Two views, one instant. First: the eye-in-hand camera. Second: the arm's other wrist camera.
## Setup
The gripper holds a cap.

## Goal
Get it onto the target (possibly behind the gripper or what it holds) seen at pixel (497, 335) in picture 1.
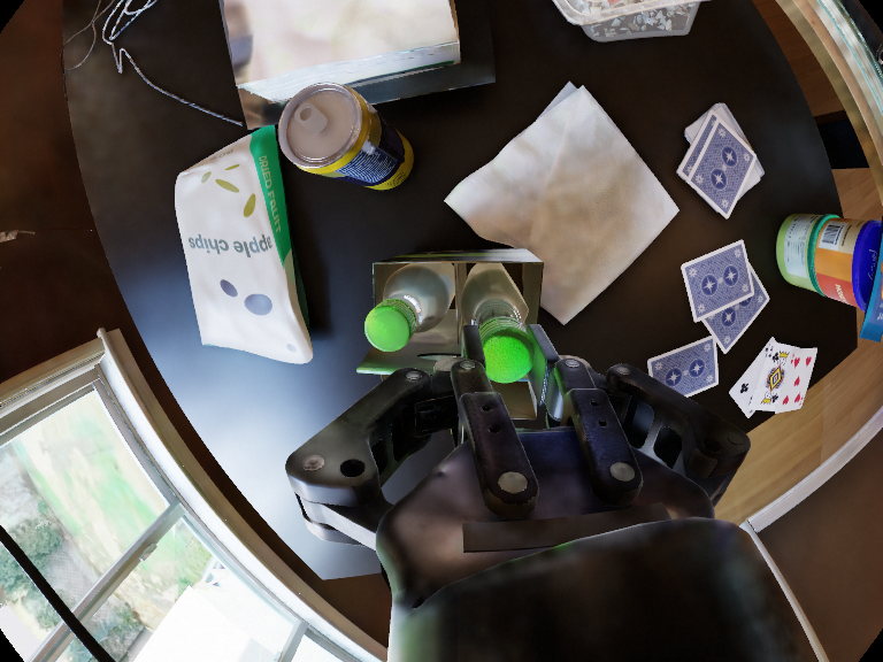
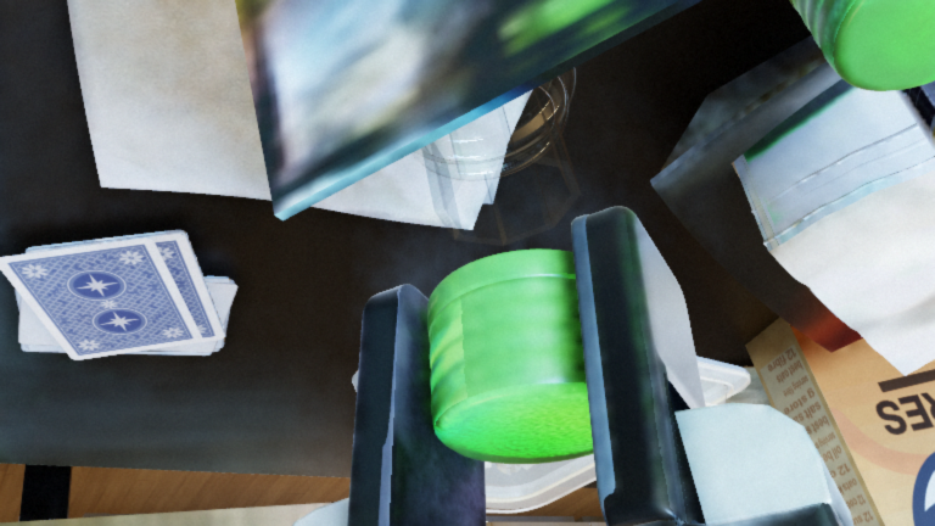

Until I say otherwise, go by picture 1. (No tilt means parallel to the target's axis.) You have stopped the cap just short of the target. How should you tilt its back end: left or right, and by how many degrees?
Left, 7°

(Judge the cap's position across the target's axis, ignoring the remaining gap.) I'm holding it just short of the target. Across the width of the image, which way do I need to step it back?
To the left.

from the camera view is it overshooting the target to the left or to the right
to the right

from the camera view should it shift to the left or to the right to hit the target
to the left

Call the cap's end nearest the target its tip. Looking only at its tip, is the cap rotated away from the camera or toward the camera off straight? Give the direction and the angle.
Toward the camera, 3°

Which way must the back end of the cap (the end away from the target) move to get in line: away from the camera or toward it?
Toward it

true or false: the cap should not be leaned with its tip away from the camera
false

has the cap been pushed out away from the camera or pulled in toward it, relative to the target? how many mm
pulled in toward the camera, 1 mm
